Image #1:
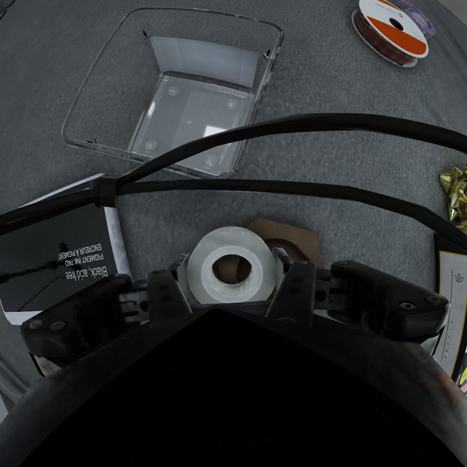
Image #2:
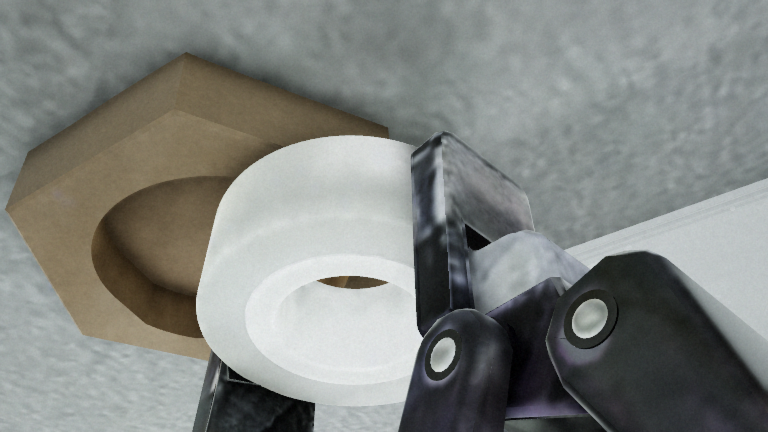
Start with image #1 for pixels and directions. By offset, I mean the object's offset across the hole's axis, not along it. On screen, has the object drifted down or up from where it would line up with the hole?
Up
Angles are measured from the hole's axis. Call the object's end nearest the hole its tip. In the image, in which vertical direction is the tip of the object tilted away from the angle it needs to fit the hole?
Up
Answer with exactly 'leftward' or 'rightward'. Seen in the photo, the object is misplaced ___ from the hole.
leftward
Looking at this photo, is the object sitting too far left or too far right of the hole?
It's sitting too far left.
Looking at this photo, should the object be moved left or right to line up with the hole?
It should be moved right.
